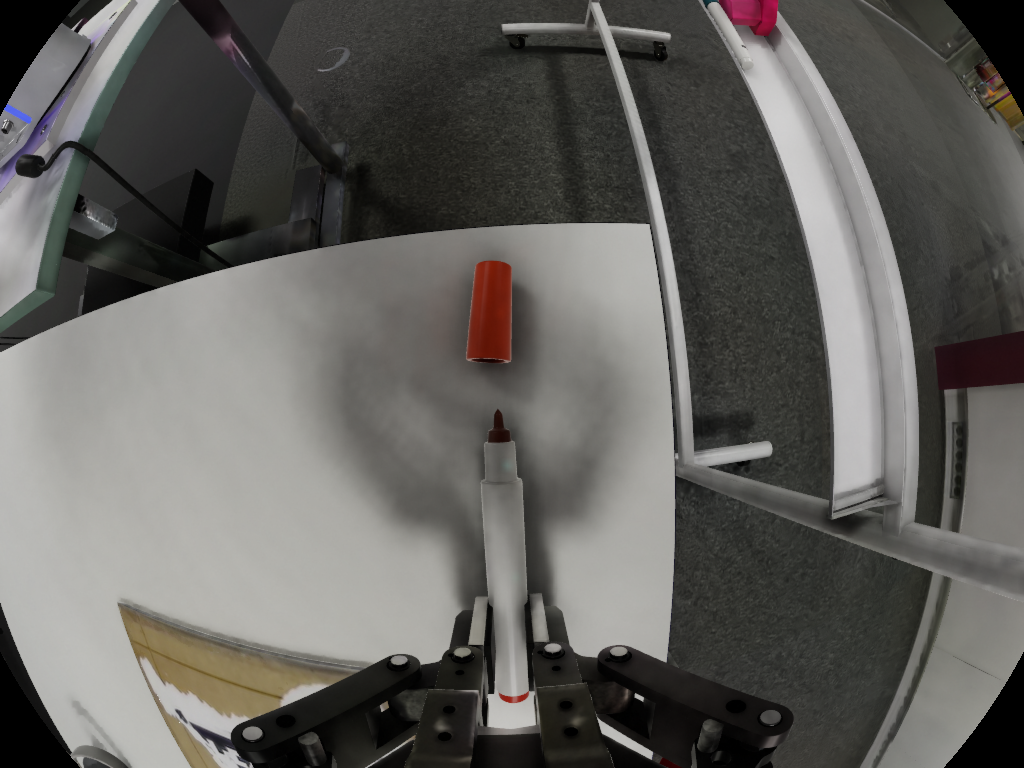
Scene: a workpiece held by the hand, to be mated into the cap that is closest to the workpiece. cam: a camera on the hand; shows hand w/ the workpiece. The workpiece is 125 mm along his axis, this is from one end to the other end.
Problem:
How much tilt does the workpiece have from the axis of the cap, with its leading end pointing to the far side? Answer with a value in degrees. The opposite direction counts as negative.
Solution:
0
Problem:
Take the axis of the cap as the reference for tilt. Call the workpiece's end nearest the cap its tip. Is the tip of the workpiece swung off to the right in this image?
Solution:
No.
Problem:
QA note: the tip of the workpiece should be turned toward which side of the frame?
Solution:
Right
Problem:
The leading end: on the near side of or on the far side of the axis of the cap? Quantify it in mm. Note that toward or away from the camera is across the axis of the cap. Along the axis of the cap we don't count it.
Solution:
Can't tell exactly from this view: probably between 5.0 mm to the near side and 8.0 mm to the far side. A closer look or another angle would help.
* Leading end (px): (497, 408)
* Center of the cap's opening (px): (488, 360)
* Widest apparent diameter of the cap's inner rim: 33 px
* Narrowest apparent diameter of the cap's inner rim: 4 px
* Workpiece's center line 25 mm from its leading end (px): (501, 477)
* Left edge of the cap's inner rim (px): (471, 360)
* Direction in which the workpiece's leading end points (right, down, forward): [-0.05, -1.00, 0.06]
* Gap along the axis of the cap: 17.0 mm
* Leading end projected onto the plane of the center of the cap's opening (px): (500, 361)
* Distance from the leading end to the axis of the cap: 4.2 mm
